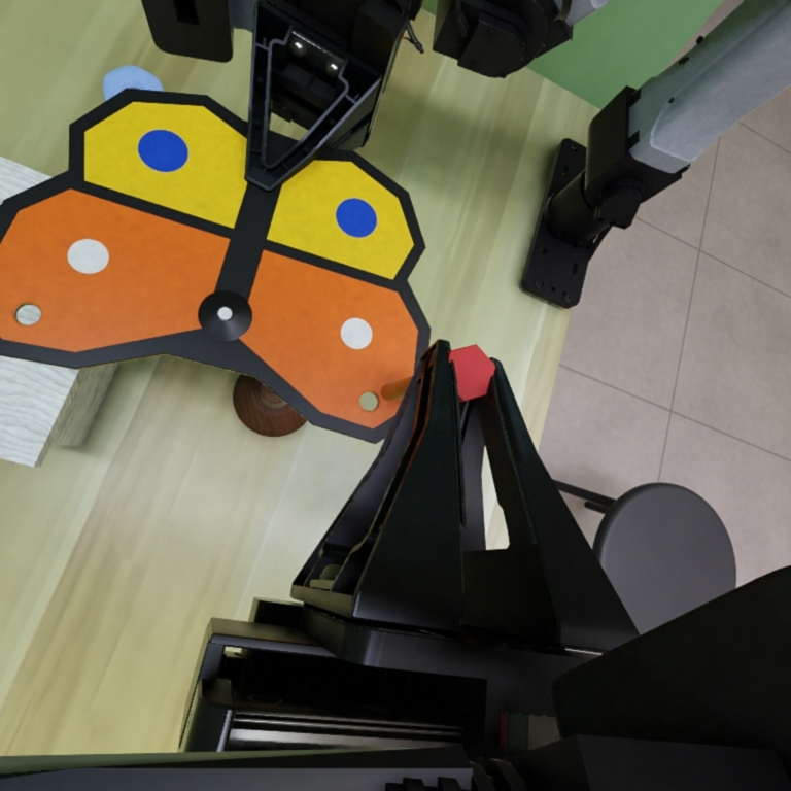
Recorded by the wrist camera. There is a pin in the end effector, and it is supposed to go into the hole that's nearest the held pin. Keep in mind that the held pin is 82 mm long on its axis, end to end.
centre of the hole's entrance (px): (369, 401)
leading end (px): (388, 392)
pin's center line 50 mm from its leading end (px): (428, 382)
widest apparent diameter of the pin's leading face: 17 px
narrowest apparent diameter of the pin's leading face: 17 px
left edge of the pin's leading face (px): (379, 392)
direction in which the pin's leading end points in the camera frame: [-0.30, 0.06, 0.95]

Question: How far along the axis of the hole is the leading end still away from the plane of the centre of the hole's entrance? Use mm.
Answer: Unclear from nearly end-on: probably 17 to 41 mm. A side view would settle it.
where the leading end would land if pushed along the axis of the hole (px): (377, 398)

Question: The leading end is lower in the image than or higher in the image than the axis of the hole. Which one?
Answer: higher

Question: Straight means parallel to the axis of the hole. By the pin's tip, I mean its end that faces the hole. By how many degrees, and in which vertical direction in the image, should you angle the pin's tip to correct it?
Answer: 4° down

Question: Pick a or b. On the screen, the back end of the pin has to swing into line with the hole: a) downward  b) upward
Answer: b
